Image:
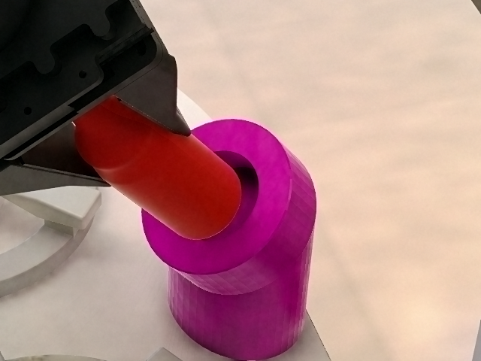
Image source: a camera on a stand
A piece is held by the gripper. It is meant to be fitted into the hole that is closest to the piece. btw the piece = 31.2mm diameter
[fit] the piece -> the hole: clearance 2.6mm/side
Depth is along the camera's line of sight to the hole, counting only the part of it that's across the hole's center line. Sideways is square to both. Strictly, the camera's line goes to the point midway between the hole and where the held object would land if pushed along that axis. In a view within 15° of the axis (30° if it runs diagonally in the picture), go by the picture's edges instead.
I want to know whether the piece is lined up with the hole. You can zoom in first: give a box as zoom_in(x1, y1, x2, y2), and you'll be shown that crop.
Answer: zoom_in(60, 70, 340, 350)
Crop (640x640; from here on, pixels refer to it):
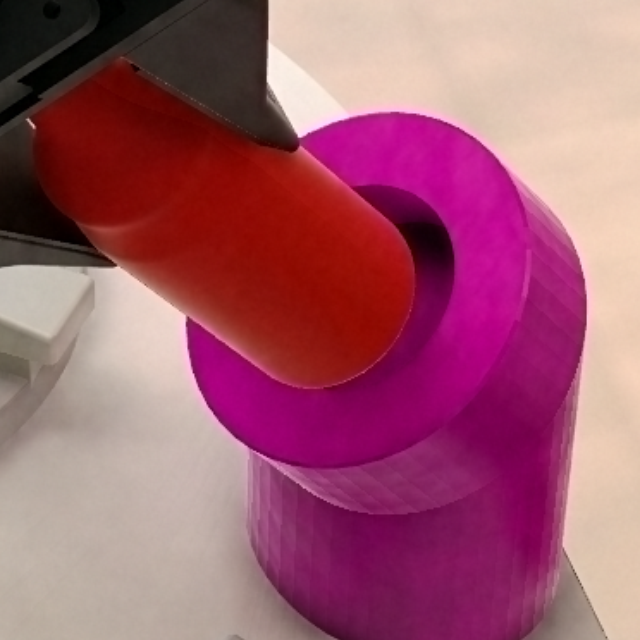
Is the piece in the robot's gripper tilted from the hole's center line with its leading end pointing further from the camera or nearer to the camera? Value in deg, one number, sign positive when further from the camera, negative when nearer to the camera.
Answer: 0
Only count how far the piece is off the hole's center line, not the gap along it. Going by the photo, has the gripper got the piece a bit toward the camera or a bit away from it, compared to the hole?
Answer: A bit toward the camera, 12 mm.
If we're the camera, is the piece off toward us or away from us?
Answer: toward us
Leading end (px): [331, 299]
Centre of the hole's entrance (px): [353, 286]
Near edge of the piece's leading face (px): [393, 351]
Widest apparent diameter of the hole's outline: 222 px
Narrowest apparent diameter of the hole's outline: 181 px
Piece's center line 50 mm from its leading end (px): [179, 179]
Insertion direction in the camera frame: [0.43, 0.38, 0.82]
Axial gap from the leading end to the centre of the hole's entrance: 0.019 m
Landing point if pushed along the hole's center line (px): [384, 343]
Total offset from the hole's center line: 0.012 m
